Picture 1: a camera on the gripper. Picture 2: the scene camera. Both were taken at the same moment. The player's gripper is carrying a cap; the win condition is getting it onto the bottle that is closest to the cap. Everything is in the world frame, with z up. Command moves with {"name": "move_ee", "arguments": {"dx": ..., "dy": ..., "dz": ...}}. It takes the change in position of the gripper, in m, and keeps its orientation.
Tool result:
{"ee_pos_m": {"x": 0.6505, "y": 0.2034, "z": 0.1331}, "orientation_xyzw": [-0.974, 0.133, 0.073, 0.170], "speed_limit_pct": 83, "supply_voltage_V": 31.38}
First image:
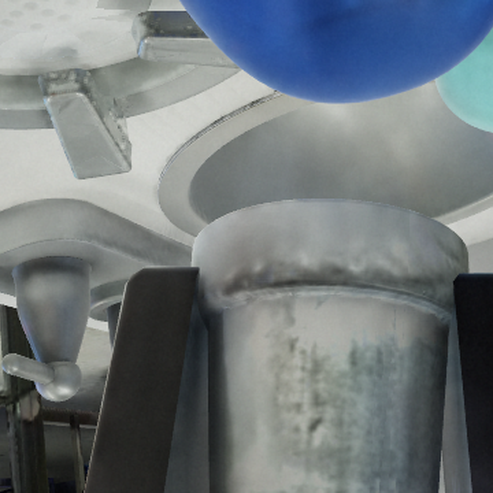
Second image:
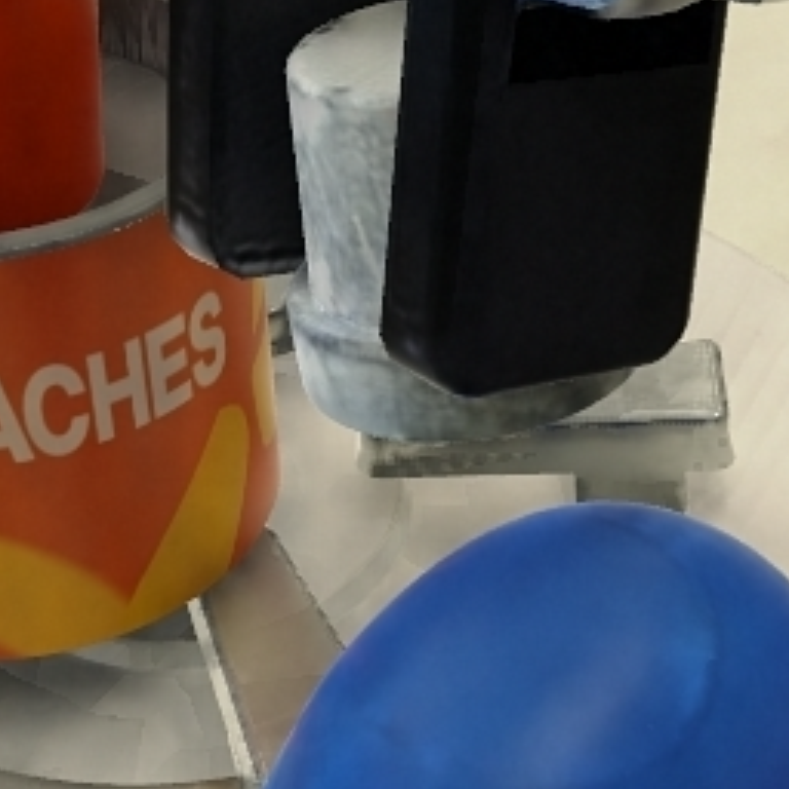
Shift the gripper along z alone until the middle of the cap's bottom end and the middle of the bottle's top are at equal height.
{"name": "move_ee", "arguments": {"dx": 0.0000, "dy": 0.0000, "dz": -0.0182}}
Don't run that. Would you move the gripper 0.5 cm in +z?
{"name": "move_ee", "arguments": {"dx": 0.0000, "dy": 0.0000, "dz": 0.0050}}
